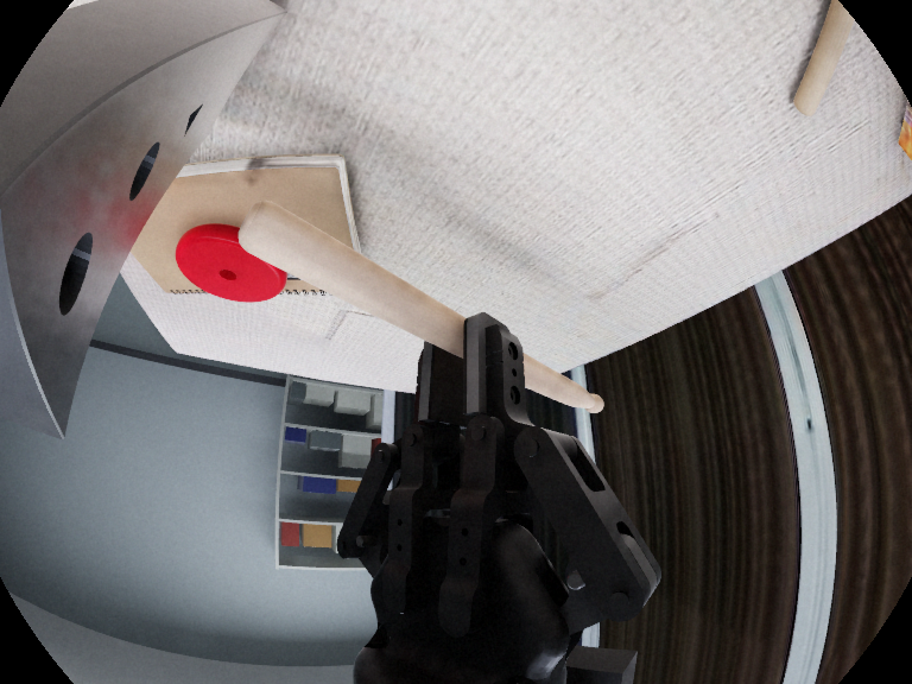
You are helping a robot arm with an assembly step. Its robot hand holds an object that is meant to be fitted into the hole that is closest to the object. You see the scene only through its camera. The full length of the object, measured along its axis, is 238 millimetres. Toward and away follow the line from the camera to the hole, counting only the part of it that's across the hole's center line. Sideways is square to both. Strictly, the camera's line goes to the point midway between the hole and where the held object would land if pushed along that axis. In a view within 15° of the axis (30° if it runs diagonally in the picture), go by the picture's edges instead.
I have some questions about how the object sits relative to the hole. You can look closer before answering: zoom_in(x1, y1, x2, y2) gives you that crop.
zoom_in(110, 50, 450, 390)
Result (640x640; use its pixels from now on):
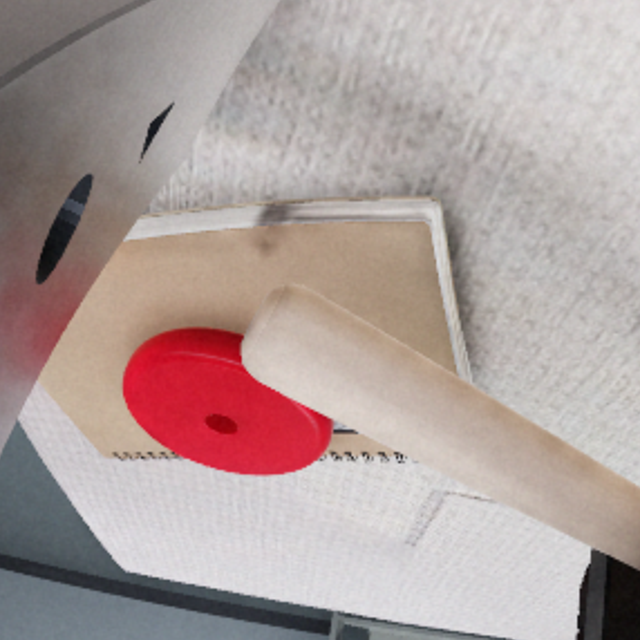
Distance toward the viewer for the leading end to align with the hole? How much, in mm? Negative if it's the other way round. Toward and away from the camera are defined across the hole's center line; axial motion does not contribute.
-2.0
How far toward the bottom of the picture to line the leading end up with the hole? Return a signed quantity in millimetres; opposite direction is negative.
-0.2
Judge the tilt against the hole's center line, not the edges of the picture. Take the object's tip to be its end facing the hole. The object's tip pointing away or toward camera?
away
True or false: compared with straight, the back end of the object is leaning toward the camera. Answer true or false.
true
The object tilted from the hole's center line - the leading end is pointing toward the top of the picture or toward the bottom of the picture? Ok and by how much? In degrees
Up, 2 degrees
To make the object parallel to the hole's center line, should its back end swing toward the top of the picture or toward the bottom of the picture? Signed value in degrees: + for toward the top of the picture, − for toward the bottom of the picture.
2
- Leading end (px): (254, 318)
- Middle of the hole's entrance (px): (64, 228)
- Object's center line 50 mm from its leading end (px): (519, 458)
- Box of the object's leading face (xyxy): [233, 279, 276, 358]
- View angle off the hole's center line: 77 degrees
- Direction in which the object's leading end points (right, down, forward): [-0.66, -0.33, -0.68]
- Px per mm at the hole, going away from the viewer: 1.4
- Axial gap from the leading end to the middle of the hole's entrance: 32.4 mm
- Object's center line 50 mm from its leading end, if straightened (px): (520, 446)
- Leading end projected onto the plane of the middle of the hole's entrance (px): (60, 228)
